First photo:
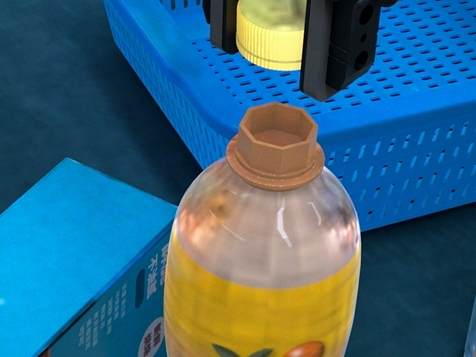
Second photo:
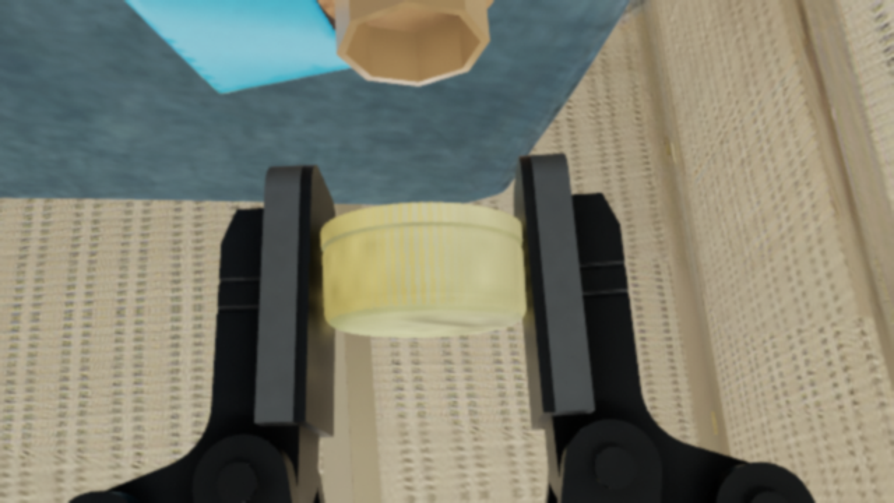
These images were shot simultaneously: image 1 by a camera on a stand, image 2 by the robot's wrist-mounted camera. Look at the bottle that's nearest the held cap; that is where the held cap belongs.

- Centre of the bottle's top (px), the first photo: [278, 125]
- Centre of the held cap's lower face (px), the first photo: [286, 41]
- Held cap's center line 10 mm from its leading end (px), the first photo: [286, 14]
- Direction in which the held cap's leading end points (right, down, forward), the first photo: [0.01, 0.76, 0.65]
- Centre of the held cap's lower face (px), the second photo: [422, 231]
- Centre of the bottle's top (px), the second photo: [412, 47]
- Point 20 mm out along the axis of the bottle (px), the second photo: [419, 159]
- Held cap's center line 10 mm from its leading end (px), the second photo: [423, 296]
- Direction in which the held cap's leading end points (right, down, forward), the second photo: [-0.03, -0.97, 0.24]
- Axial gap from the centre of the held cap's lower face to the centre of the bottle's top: 32 mm
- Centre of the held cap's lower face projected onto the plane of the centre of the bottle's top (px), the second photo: [411, 48]
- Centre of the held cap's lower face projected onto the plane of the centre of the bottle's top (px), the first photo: [278, 124]

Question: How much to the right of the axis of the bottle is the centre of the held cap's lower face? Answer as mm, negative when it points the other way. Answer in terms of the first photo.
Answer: 0

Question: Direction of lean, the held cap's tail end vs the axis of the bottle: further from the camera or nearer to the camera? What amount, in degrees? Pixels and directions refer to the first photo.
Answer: Nearer, 2 degrees

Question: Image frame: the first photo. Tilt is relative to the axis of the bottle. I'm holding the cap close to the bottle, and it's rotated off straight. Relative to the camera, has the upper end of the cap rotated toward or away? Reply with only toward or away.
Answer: toward
